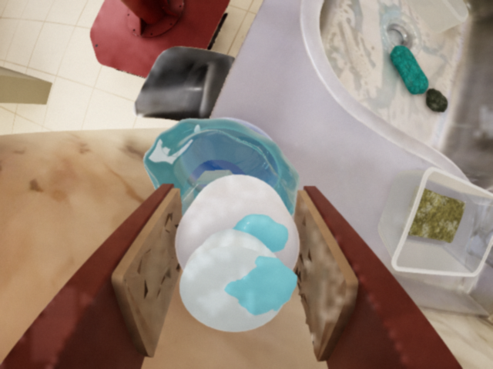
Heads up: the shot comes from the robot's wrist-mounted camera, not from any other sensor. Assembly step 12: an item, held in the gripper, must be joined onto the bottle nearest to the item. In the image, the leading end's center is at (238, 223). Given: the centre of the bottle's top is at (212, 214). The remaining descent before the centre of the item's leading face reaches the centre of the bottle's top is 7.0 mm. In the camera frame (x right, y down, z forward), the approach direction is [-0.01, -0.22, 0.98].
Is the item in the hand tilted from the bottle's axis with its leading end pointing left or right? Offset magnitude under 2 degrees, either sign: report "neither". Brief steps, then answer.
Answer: Leading end at (238, 223)
30 mm back along its center line: (236, 270)
If it were straight, that would be at (234, 275)
The difference has a component of 0.0 px right
At about 4.84 px/mm, that's 0.0 / 4.84 = 0.0 mm
Its rear end leans asin(0.0 / 30) = 0° that way
Answer: neither
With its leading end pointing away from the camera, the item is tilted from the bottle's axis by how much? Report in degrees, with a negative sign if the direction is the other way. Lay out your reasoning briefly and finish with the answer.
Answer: Leading end at (238, 223)
30 mm back along its center line: (236, 270)
If it were straight, that would be at (234, 275)
The difference has a component of 5.0 px towards the camera
At about 4.01 px/mm, that's 5.0 / 4.01 = 1.2 mm
Its rear end leans asin(1.2 / 30) = 2° that way, so its leading end points away from the camera
Answer: 2
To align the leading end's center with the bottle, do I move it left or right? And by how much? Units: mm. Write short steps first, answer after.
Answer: Leading end at (238, 223), bottle at (212, 214)
Gap along the axis ≈ 7.0 mm
Pushed straight on, it lands at (238, 215)
Its miss has a component of 26.0 px right
Scale that way ≈ 2.92 px/mm
Offset = 26.0 / 2.92 = 8.9 mm
Answer: 8.9 mm left
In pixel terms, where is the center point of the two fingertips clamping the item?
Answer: (238, 224)
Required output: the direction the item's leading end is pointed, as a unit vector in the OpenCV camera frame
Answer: [-0.02, -0.18, 0.98]
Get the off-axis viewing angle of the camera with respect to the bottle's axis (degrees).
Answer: 21
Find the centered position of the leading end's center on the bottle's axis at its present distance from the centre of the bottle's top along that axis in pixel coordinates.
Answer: (209, 221)
